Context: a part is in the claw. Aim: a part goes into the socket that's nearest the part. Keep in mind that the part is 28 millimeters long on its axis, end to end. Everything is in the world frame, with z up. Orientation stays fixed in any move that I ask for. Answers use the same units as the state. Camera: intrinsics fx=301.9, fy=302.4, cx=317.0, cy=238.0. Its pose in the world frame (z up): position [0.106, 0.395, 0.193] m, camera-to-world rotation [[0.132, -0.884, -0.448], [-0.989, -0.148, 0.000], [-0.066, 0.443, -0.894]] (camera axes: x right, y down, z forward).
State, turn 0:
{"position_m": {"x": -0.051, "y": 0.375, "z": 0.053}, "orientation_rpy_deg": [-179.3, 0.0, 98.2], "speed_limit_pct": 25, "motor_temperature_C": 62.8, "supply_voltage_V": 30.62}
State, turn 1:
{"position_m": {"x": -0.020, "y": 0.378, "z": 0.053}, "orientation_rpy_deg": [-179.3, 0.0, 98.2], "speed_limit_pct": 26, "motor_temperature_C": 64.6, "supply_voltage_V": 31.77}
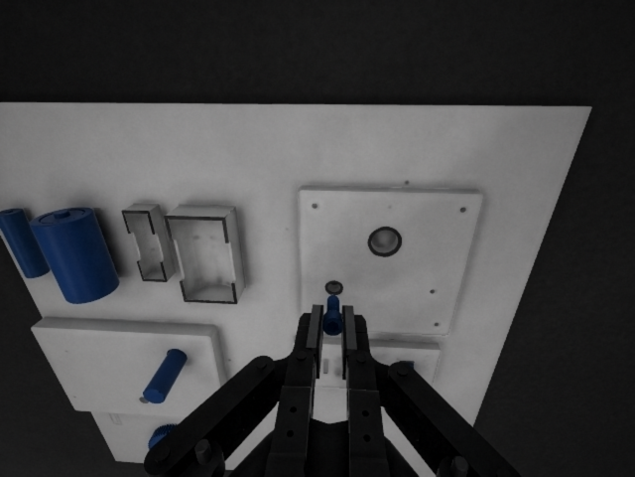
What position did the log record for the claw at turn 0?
{"x": -0.051, "y": 0.375, "z": 0.053}

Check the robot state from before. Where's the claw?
{"x": -0.020, "y": 0.378, "z": 0.053}
